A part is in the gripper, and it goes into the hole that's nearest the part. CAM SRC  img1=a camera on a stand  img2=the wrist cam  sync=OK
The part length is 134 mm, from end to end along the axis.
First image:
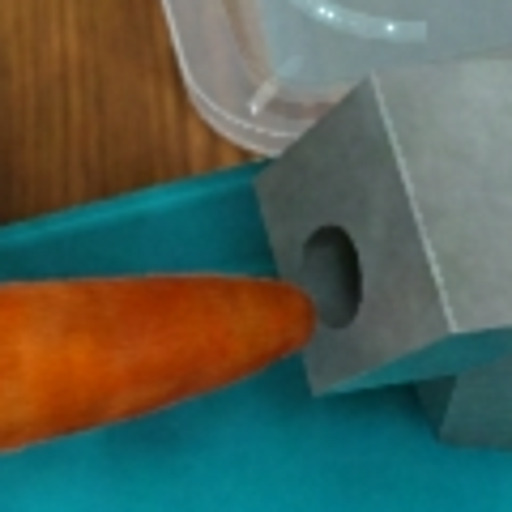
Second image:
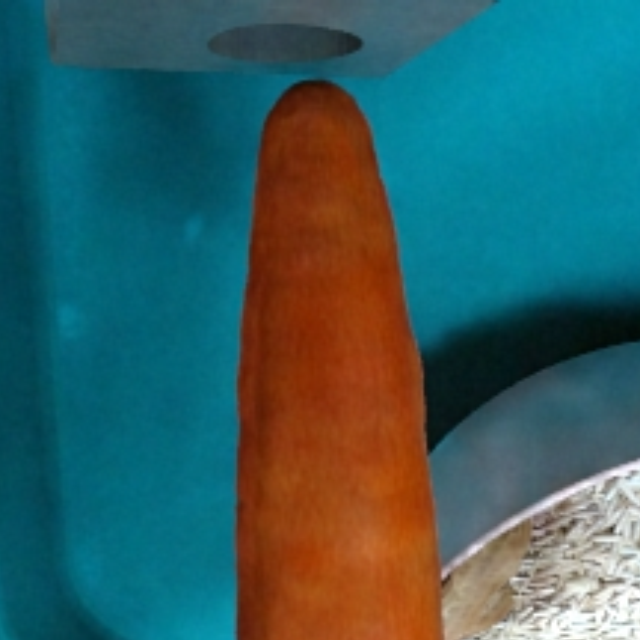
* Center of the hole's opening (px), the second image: (285, 44)
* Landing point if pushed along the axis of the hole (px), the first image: (322, 313)
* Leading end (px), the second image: (315, 76)
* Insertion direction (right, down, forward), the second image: [-0.03, -0.96, -0.27]

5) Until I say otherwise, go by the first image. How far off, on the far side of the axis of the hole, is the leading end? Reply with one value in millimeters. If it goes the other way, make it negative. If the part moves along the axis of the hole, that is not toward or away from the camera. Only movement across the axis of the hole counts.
2.8

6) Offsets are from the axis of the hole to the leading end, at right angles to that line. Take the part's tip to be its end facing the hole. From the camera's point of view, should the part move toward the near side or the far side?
Toward the near side.
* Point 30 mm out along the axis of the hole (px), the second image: (300, 393)
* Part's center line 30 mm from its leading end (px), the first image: (102, 342)

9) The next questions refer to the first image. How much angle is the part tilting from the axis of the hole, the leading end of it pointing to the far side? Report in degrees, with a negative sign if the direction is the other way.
0.1
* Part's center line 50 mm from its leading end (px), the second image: (330, 594)
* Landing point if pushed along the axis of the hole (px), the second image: (314, 57)
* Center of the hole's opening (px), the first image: (331, 277)

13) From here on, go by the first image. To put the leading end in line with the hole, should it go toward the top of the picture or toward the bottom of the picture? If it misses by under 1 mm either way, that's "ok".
Up
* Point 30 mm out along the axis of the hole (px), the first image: (118, 304)
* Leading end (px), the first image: (312, 315)

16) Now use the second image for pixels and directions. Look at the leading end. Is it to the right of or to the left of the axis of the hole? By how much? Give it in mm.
Right, 2.5 mm
